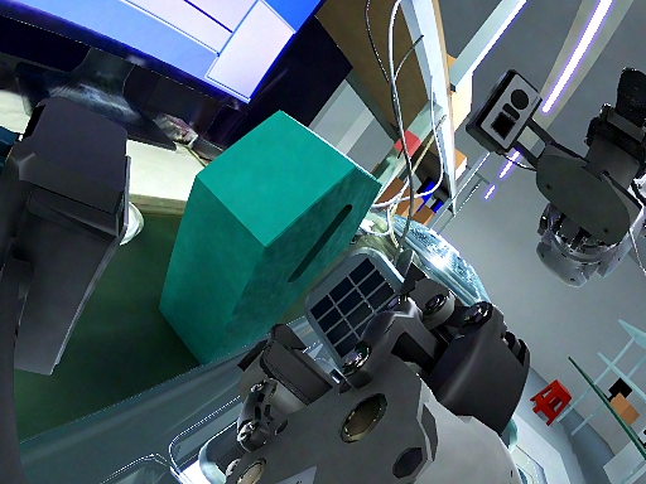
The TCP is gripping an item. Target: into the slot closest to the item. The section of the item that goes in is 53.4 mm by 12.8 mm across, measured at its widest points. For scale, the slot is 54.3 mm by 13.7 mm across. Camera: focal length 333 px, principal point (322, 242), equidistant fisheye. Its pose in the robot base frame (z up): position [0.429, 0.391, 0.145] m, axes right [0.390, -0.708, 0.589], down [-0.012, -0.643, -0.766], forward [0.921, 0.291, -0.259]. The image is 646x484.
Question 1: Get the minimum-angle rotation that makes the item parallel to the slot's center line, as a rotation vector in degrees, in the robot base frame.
[-6, 0, 14]

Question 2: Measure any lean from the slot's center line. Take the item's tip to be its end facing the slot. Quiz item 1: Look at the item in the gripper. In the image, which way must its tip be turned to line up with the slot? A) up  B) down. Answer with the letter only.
B

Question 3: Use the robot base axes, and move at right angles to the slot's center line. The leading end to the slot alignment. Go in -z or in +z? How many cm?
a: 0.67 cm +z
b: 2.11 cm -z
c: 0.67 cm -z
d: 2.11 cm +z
a

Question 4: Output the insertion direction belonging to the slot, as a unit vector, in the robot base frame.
[0.00, 1.00, 0.00]

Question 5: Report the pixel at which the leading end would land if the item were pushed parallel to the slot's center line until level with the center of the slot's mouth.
(314, 254)

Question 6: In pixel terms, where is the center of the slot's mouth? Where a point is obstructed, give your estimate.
(319, 245)

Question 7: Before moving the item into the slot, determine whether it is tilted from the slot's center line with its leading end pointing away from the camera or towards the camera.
Away

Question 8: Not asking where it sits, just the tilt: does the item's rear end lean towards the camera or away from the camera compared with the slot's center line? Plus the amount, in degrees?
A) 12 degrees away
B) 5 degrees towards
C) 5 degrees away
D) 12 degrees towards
D

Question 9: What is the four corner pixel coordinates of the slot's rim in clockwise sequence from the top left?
(346, 203), (354, 206), (296, 280), (285, 283)

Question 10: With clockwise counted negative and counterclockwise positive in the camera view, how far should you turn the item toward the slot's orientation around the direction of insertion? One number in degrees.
+3°

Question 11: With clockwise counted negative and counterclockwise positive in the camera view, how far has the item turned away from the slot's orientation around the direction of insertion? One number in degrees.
-3°

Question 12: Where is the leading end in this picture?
(333, 272)

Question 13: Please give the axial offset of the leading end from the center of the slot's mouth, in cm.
1.47

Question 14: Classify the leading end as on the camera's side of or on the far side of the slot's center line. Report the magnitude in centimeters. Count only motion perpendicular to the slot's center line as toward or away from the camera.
Unclear from this view: probably between 0.20 cm to the far side and 1.20 cm to the far side. I'd look again from closer, or from another side.

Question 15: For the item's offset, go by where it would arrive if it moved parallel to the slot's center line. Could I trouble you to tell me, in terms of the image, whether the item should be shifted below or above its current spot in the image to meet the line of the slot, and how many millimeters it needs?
Above, 5.7 mm

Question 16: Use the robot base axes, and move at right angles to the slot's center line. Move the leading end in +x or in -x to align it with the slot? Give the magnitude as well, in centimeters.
0.25 cm -x

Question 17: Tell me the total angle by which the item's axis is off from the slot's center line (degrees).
15
